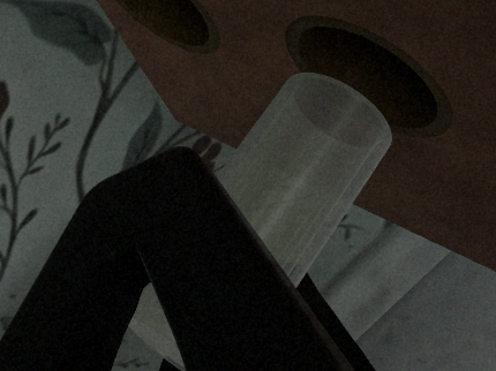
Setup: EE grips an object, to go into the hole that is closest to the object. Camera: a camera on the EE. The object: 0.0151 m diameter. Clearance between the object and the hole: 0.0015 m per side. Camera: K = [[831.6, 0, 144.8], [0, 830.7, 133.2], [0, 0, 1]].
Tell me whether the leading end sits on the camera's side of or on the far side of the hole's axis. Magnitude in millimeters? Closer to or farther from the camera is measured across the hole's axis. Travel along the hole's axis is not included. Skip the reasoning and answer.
8.2 mm to the far side
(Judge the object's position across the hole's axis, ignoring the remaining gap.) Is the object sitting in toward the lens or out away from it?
out
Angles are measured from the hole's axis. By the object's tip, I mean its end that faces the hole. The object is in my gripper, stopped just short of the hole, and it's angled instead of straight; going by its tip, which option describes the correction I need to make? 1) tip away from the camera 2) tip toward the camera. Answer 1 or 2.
2
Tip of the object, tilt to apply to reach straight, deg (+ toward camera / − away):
6°
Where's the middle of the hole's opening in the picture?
[364, 79]
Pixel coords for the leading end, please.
[337, 113]
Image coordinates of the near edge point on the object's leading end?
[354, 88]
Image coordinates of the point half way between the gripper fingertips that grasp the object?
[201, 244]
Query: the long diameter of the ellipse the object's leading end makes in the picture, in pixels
122
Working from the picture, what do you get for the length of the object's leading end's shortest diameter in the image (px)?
58
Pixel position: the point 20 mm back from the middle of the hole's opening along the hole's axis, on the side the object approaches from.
[271, 215]
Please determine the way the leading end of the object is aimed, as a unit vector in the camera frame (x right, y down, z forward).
[0.59, -0.74, 0.33]
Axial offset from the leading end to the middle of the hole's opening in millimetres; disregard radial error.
2.2 mm
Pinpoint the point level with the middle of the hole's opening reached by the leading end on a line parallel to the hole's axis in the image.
[346, 100]
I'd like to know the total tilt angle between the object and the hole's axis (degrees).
6
